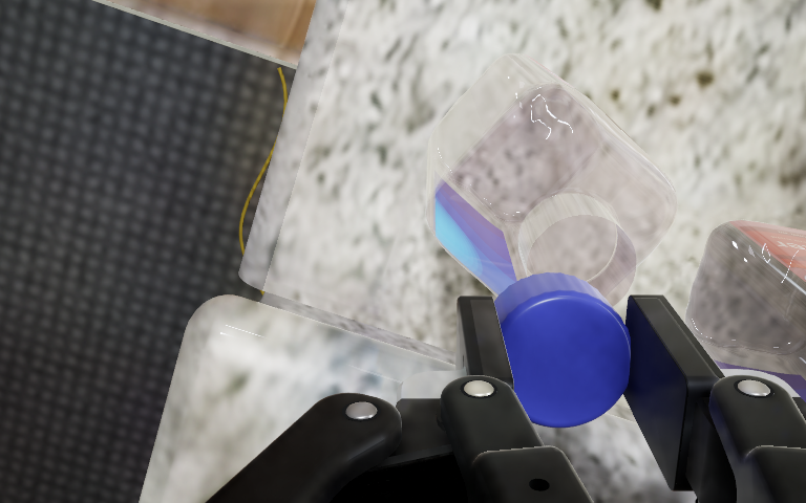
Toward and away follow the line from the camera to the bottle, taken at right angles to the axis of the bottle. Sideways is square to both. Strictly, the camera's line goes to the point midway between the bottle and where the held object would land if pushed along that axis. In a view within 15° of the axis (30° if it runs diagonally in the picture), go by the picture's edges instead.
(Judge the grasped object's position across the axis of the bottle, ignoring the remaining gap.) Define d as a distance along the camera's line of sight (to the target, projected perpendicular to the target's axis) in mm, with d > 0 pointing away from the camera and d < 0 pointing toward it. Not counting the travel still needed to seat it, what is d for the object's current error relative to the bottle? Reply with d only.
8.5
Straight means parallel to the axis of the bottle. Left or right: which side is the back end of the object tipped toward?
Right
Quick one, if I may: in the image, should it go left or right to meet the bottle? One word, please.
right
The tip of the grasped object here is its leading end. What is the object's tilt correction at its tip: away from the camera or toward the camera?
The tip needs 6° toward the camera.
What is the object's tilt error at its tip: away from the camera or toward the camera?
The tip is off by 6° away from the camera.
